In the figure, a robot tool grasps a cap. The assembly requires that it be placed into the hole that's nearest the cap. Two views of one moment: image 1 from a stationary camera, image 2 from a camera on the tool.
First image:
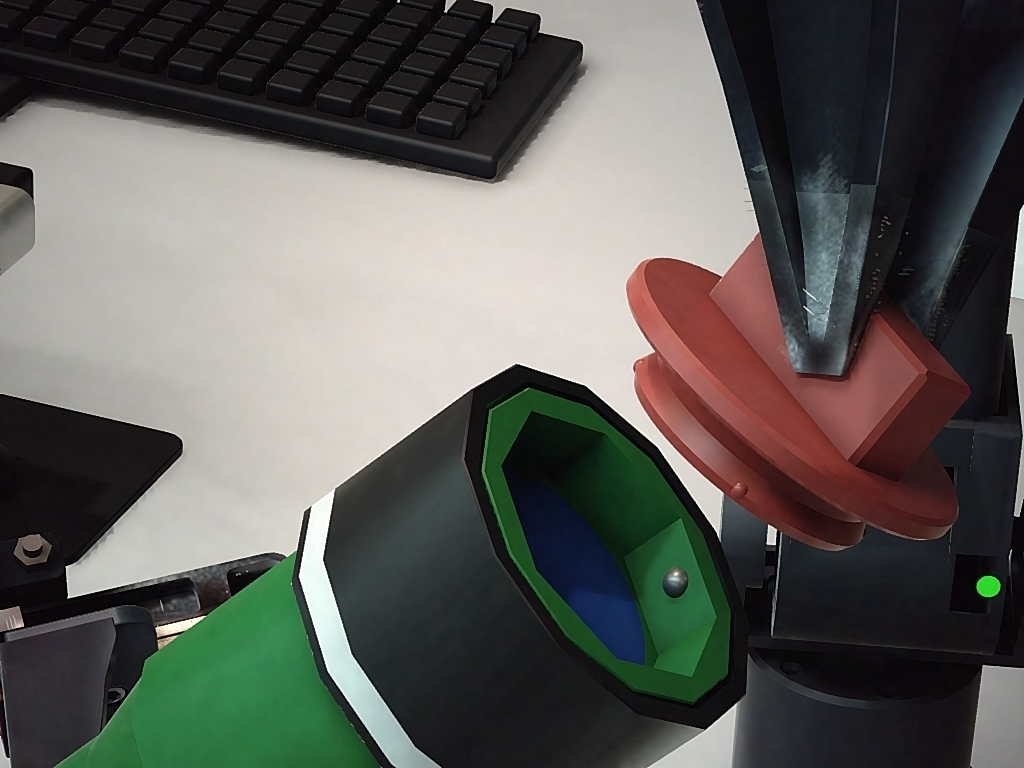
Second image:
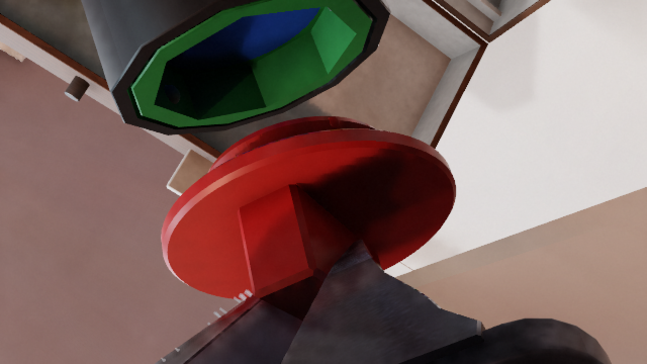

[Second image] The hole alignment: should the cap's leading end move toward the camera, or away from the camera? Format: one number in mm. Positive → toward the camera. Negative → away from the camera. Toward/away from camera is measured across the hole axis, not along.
1
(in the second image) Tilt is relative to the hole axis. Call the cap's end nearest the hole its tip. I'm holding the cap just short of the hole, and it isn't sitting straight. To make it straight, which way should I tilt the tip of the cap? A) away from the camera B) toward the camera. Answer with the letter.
B
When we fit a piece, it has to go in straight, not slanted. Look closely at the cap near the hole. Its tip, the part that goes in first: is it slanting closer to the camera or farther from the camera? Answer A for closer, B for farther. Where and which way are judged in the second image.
B
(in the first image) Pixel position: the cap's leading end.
[742, 459]
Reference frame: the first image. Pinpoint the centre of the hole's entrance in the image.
[611, 543]
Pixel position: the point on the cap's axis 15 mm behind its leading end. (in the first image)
[806, 380]
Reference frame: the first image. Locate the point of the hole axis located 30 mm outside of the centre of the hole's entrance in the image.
[762, 439]
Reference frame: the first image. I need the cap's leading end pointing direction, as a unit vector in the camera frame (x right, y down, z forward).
[-0.59, 0.75, 0.29]
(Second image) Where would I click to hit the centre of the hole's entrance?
[256, 69]
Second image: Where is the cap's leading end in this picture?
[299, 177]
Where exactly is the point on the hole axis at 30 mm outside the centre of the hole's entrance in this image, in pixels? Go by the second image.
[304, 196]
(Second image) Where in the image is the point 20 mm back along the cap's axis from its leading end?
[321, 262]
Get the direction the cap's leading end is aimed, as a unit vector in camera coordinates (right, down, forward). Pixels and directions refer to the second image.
[-0.23, -0.82, 0.53]
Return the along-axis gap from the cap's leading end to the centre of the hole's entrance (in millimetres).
26 mm
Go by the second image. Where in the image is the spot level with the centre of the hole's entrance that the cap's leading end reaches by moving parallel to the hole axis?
[258, 69]
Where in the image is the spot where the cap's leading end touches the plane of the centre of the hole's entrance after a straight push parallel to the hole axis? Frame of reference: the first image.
[613, 547]
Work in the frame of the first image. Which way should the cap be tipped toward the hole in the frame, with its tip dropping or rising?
rising
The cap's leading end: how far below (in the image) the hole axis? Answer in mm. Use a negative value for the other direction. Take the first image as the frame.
1
